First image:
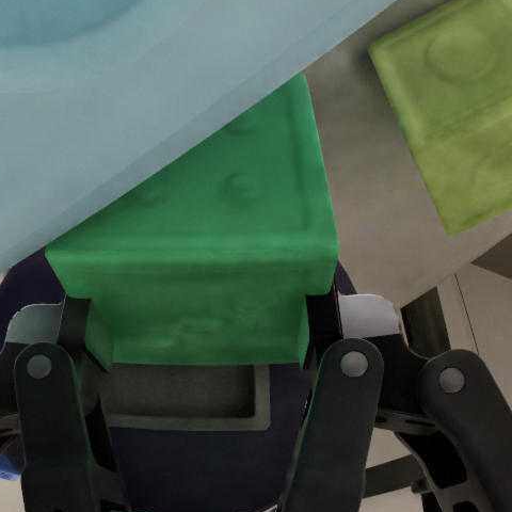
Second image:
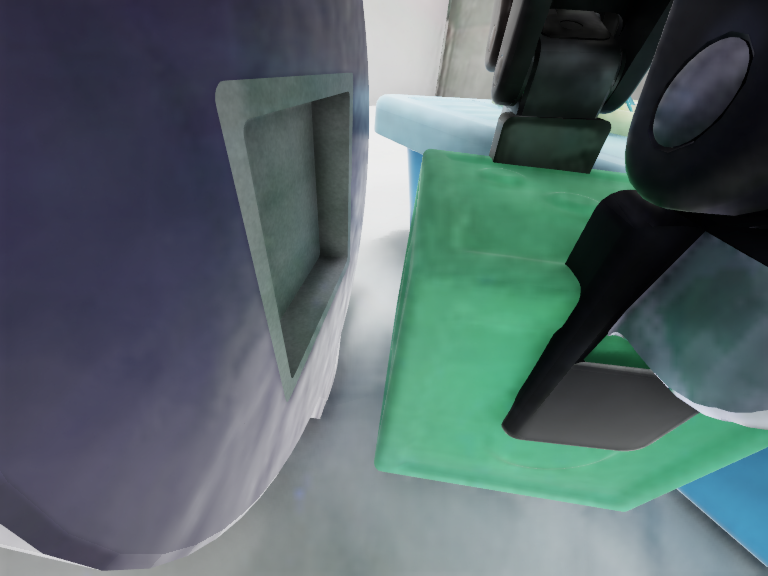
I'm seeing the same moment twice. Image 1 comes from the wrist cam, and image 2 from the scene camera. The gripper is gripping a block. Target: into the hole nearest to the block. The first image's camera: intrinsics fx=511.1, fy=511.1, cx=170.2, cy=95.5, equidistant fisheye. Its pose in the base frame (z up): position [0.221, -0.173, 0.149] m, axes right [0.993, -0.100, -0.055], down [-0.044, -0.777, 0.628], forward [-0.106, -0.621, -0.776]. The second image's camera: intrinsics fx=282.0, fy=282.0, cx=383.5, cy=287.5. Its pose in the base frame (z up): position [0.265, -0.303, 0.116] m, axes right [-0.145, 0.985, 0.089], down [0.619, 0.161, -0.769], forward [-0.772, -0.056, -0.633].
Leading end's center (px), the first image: (211, 281)
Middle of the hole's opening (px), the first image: (166, 335)
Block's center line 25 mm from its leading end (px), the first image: (206, 231)
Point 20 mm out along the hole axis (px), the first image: (158, 307)
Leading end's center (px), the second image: (399, 298)
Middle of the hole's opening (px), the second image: (322, 227)
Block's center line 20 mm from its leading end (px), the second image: (485, 312)
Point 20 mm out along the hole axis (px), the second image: (397, 238)
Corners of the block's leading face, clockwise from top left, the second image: (423, 146), (411, 266), (371, 471), (395, 306)
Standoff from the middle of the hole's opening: 22.9 mm
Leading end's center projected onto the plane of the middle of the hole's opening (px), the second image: (303, 282)
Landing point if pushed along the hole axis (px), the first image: (214, 316)

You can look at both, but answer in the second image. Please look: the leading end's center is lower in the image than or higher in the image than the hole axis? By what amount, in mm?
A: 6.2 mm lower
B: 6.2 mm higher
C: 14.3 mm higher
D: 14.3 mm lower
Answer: D

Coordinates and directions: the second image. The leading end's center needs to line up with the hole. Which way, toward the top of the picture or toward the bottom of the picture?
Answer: Up

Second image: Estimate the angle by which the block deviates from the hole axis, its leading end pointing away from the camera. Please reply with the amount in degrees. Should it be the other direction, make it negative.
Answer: -0.9

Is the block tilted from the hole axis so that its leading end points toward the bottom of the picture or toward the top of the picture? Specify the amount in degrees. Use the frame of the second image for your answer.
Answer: Up, 0.1°

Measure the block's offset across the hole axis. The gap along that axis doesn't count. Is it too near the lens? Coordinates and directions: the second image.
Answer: Yes

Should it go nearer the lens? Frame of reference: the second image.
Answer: No

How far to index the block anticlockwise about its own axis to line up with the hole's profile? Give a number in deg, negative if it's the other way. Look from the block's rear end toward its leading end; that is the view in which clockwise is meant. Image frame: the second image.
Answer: +0.2

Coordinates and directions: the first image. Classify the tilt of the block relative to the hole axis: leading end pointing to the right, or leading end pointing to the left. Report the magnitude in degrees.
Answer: Right, 0.6°
